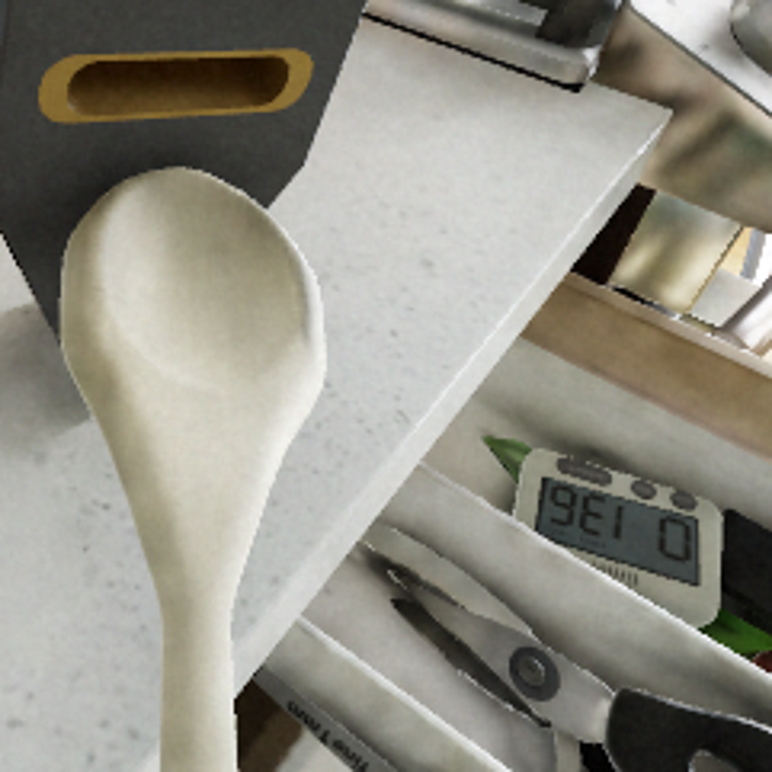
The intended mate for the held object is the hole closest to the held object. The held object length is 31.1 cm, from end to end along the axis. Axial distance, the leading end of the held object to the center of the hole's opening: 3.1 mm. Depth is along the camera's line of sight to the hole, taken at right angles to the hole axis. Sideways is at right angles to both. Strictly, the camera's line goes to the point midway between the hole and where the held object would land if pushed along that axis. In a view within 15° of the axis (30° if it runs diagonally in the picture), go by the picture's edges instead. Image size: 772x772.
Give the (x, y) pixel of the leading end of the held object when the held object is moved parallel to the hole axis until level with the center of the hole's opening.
(182, 169)

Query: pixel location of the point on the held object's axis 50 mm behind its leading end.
(193, 339)

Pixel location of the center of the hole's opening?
(183, 85)

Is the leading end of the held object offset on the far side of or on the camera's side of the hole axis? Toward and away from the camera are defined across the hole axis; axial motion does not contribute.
Far side

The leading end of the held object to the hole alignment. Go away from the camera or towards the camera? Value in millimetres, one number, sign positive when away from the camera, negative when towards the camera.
-19.5

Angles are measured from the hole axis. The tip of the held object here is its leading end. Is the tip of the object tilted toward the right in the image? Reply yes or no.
yes

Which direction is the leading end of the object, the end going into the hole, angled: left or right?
right

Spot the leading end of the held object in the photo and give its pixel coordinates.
(188, 176)

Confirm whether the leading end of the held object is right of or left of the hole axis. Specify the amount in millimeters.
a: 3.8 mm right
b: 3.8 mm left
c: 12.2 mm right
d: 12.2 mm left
d

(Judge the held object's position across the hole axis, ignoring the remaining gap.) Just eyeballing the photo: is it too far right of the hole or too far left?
It's too far left.
